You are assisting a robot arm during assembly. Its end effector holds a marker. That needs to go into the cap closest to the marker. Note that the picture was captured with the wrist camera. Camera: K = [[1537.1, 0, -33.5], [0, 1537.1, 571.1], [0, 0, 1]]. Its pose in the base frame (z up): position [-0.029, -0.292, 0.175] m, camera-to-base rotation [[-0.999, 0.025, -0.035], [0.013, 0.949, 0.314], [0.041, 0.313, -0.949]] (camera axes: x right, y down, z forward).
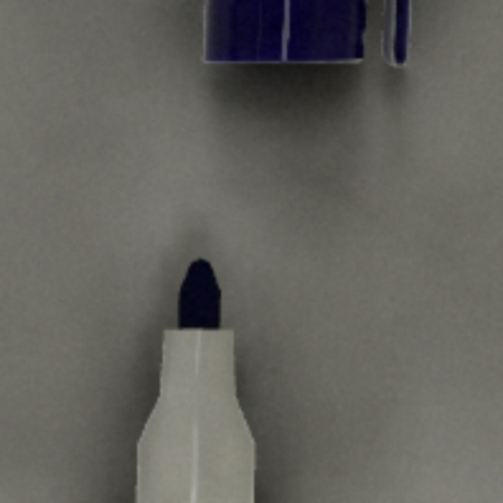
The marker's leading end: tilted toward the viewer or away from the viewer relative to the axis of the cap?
Away

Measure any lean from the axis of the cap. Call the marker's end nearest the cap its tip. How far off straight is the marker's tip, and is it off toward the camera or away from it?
10°, away from the camera

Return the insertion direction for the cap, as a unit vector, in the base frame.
[0.00, -1.00, 0.00]

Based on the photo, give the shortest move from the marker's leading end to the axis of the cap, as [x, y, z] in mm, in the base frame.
[-6.9, 0.0, 3.3]

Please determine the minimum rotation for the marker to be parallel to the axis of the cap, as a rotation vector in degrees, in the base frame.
[-10, 0, 1]

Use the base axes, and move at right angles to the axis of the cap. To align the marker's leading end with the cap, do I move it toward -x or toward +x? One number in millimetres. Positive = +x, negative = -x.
-7
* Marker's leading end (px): (200, 257)
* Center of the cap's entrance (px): (282, 62)
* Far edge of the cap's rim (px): (280, 62)
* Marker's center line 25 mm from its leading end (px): (194, 493)
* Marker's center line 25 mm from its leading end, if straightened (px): (192, 486)
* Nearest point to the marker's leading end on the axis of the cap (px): (272, 260)
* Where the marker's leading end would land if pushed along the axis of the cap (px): (207, 63)
